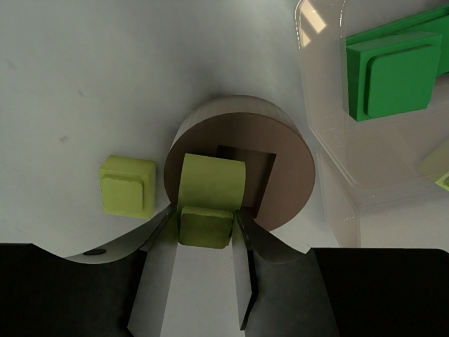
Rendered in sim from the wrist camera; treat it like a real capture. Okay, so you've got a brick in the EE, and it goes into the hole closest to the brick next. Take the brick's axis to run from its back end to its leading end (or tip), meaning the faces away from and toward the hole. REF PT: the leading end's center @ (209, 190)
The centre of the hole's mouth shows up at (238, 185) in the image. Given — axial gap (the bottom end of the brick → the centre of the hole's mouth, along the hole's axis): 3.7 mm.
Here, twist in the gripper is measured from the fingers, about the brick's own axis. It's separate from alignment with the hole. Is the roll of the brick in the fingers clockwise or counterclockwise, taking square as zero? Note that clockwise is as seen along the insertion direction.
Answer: clockwise
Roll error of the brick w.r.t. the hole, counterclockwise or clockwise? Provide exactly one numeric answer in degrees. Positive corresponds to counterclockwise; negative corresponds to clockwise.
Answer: -1.0
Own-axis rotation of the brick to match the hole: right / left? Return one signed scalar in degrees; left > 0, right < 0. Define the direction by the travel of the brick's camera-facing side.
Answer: 1.0
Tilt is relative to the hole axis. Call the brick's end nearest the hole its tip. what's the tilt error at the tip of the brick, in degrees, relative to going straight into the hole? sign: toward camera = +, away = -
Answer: +4.4°
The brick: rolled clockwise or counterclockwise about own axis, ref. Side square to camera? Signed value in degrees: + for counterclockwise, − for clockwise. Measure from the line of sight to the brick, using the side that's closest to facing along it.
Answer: -5.4
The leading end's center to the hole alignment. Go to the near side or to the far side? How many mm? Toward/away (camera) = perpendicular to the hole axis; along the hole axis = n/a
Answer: near side, 1.9 mm
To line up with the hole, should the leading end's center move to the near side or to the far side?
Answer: near side
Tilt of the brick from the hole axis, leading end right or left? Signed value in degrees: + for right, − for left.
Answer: -1.3
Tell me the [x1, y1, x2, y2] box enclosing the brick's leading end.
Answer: [178, 152, 245, 221]
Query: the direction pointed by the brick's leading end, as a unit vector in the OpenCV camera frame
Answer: [0.00, -0.60, 0.80]
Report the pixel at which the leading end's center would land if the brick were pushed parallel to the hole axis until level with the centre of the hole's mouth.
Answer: (209, 187)
